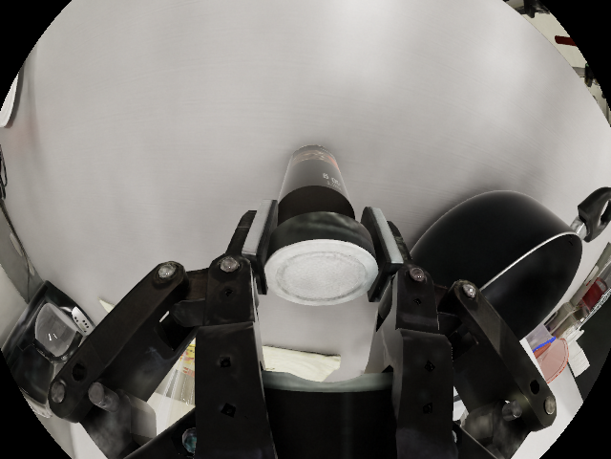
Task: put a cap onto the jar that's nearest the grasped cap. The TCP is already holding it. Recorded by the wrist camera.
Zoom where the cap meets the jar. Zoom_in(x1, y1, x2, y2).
zoom_in(210, 130, 420, 340)
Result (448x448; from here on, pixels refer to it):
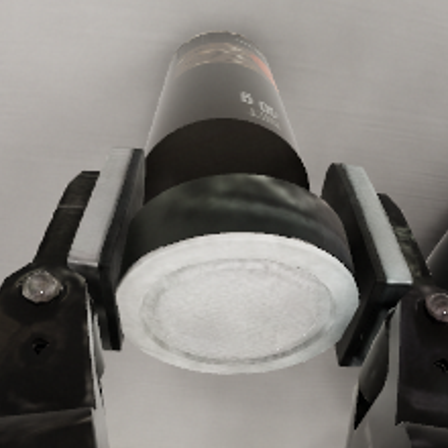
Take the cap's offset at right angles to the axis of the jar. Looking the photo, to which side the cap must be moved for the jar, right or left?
Left
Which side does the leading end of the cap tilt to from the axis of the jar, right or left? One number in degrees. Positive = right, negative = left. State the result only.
1
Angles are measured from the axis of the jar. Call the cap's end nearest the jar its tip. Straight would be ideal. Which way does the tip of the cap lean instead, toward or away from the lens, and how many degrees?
Toward the lens, 11°
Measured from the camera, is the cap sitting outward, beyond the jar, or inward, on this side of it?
Inward
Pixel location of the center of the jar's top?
(222, 199)
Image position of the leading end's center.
(235, 260)
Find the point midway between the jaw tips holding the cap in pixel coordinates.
(232, 188)
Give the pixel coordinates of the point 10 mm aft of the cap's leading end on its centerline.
(236, 306)
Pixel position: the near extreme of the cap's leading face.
(232, 173)
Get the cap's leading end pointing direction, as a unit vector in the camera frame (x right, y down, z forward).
[0.02, -0.71, 0.71]
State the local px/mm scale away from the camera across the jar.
3.7
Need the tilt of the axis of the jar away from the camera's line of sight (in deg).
32 degrees
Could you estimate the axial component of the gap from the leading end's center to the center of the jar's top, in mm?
26.3 mm
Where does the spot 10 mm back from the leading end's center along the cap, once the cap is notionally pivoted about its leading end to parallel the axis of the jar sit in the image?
(237, 298)
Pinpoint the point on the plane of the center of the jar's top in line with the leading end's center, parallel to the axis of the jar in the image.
(231, 185)
